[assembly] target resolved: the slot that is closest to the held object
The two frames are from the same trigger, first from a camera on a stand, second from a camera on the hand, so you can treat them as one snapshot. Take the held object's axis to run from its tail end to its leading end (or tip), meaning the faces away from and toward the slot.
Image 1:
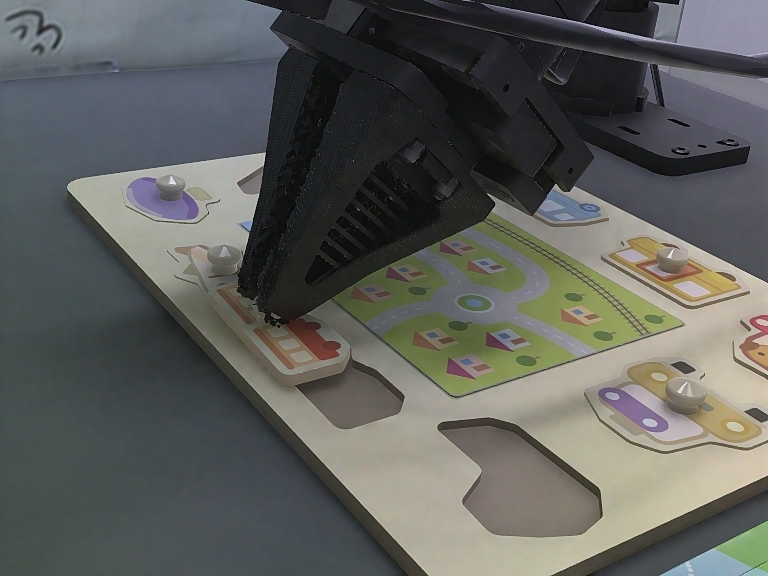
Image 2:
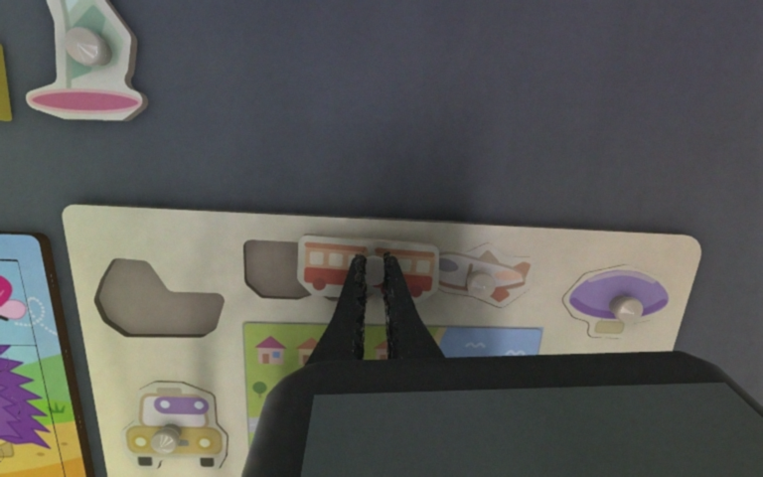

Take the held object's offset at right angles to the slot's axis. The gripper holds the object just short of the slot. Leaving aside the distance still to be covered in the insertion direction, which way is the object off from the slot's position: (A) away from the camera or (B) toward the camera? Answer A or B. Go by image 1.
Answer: A

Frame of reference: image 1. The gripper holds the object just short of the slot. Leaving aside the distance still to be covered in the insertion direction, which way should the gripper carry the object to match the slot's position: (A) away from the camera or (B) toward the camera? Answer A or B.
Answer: B

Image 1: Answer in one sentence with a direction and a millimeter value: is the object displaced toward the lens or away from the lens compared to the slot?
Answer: It is displaced 19.2 mm away from the lens.

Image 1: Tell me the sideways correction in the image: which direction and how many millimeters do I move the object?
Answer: Right, 16.0 mm

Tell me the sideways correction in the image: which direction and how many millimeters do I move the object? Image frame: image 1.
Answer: Right, 16.0 mm

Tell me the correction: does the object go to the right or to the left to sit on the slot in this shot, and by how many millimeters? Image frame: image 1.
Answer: To the right, 16.0 millimeters
